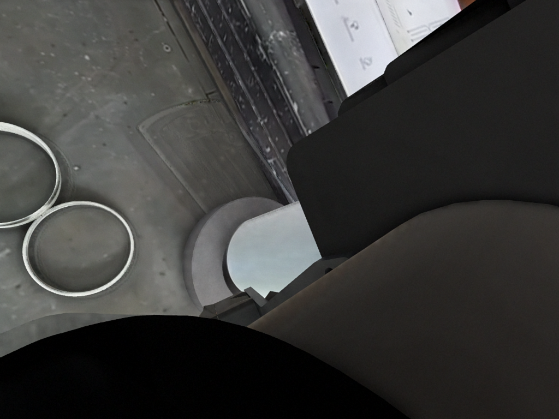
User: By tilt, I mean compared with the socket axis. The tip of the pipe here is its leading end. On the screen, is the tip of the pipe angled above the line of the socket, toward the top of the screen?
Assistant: No
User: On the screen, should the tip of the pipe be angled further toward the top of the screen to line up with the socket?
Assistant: Yes
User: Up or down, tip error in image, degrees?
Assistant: Down 5°
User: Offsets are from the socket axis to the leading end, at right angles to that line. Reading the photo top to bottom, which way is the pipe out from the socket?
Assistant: Toward the top
